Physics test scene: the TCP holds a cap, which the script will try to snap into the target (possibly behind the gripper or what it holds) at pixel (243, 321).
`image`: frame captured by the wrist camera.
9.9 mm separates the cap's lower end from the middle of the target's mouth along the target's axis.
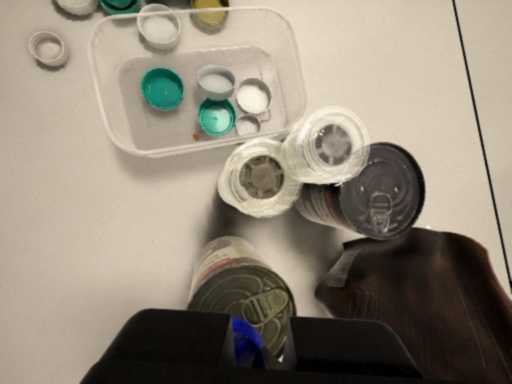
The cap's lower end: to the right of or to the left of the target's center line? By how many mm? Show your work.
Leading end at (229, 344), target at (243, 321)
Gap along the axis ≈ 9.9 mm
Pushed straight in, it lands at (228, 334)
Its miss has a component of 17.1 px to the left
Scale that way ≈ 1.58 px/mm
Offset = 17.1 / 1.58 = 10.8 mm
So: 10.8 mm left
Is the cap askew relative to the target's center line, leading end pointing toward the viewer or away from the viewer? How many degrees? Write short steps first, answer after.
Leading end at (229, 344)
10 mm back along its center line: (227, 359)
If it were straight, that would be at (231, 355)
The difference has a component of 2.5 px away from the viewer
At about 1.74 px/mm, that's 2.5 / 1.74 = 1.4 mm
Its tail end leans asin(1.4 / 10) = 8° that way, so its leading end points toward the viewer
So: 8° toward
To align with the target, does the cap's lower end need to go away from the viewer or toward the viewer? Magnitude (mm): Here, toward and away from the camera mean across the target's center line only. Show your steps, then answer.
Leading end at (229, 344), target at (243, 321)
Gap along the axis ≈ 9.9 mm
Pushed straight in, it lands at (228, 334)
Its miss has a component of 7.9 px away from the viewer
Scale that way ≈ 1.51 px/mm
Offset = 7.9 / 1.51 = 5.2 mm
So: 5.2 mm toward
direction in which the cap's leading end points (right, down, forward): [0.03, -0.19, 0.98]
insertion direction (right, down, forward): [-0.20, 0.01, 0.98]
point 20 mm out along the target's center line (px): (248, 340)
